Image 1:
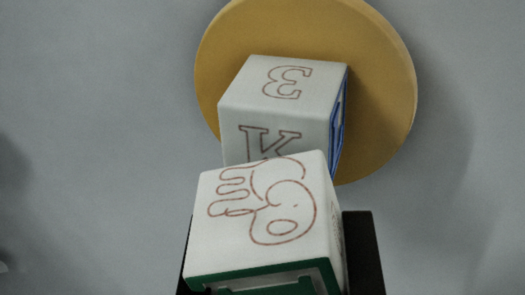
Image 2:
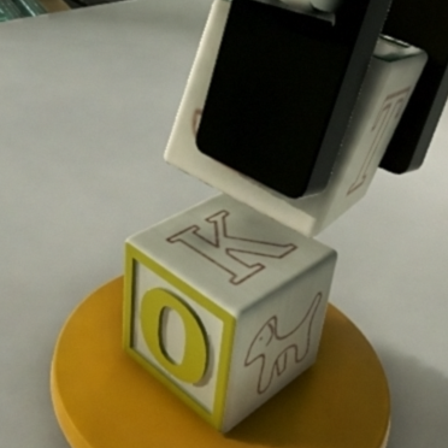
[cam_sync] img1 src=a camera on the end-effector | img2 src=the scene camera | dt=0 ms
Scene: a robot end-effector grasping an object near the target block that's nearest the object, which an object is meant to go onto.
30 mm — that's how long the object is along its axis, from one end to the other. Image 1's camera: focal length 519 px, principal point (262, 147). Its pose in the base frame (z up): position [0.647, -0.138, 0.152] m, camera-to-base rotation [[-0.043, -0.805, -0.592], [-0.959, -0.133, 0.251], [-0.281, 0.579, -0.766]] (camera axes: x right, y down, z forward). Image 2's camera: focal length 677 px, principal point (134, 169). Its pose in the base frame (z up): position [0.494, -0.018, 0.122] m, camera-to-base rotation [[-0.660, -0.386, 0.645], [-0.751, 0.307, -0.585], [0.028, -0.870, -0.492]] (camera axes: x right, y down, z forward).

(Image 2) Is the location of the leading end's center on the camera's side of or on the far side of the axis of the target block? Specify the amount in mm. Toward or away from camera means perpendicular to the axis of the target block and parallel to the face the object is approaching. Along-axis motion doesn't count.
Far side, 2 mm

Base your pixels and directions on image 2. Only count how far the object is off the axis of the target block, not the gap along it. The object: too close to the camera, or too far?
Too far

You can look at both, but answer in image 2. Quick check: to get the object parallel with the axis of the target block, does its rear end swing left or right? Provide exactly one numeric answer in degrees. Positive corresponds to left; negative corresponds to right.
13

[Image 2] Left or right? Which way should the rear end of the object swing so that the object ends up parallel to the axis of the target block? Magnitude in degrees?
Left, 13°

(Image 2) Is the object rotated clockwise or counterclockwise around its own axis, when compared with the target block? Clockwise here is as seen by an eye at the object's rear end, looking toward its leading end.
Counterclockwise

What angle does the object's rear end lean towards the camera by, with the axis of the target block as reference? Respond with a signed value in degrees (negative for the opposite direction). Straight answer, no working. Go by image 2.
-8

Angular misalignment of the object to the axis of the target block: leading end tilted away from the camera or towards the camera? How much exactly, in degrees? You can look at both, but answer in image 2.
Towards, 8°

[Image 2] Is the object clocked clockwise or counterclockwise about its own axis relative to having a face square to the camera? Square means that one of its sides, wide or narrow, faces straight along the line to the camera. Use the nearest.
Clockwise
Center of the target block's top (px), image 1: (272, 156)
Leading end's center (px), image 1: (276, 200)
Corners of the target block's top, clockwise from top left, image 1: (214, 102), (330, 116), (326, 207), (224, 190)
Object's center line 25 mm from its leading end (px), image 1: (274, 286)
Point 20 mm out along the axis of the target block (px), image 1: (250, 205)
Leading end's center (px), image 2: (266, 181)
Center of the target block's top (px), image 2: (231, 243)
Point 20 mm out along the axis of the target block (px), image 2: (242, 153)
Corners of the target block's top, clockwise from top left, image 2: (121, 237), (225, 187), (342, 250), (238, 318)
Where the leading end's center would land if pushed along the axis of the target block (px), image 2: (257, 241)
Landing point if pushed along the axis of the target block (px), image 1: (289, 167)
